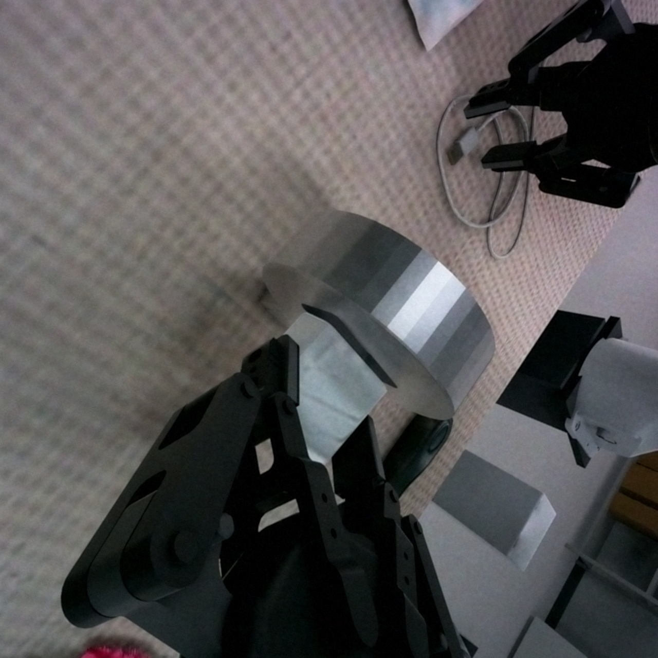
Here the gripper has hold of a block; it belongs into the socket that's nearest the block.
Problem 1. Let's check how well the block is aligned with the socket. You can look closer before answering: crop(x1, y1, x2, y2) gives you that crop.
crop(290, 280, 450, 440)
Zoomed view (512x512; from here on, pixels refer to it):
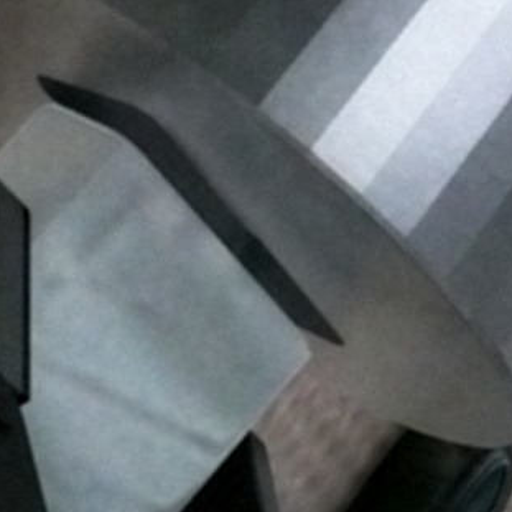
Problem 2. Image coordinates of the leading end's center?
x=184, y=226
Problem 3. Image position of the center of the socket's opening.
x=193, y=214
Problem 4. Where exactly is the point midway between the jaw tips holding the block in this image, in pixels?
x=82, y=360
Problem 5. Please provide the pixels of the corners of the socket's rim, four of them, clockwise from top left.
x=23, y=68, x=155, y=112, x=356, y=356, x=220, y=289
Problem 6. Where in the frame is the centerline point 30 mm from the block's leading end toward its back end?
x=48, y=379
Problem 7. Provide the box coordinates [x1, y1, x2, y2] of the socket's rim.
[23, 68, 356, 356]
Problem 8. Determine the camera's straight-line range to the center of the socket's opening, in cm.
18.8 cm
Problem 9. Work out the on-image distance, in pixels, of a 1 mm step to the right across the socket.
6.7
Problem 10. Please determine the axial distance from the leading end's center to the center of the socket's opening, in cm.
0.2 cm
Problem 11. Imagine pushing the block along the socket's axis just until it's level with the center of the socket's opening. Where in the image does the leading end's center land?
x=194, y=213
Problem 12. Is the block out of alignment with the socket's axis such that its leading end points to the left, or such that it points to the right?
right
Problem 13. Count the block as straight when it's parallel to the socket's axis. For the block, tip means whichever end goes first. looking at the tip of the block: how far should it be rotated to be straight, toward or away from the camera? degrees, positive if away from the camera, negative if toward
+3°
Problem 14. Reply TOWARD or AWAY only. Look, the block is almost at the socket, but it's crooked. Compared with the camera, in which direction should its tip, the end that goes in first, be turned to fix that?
AWAY
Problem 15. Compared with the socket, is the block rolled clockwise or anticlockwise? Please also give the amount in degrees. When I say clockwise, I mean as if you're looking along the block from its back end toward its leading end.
anticlockwise, 4°
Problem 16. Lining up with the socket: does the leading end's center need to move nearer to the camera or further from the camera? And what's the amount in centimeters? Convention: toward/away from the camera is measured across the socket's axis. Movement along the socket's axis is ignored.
further, 0.1 cm
